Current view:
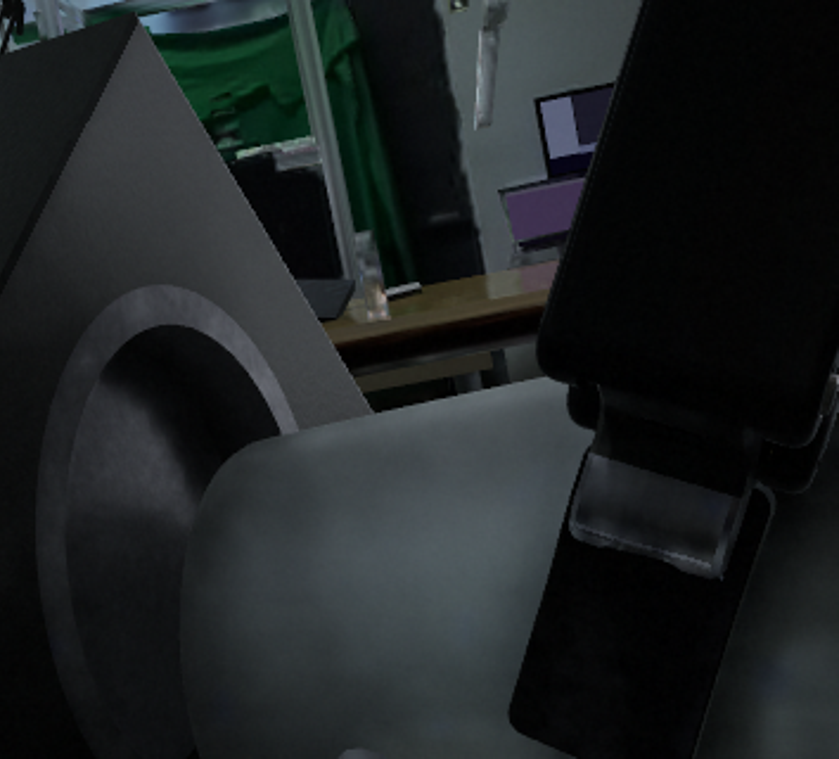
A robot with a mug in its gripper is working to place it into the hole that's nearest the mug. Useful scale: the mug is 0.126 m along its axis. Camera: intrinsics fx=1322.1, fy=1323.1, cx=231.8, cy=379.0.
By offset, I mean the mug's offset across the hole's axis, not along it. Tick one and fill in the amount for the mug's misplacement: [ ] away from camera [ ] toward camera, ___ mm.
Away from camera, 18.5 mm
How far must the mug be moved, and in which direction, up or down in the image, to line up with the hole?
16.9 mm up
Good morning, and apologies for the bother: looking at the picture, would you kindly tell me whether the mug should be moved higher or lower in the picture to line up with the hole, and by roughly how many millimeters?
Higher, by 16.9 mm
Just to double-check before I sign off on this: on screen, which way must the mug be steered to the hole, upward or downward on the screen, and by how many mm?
Upward, 16.9 mm
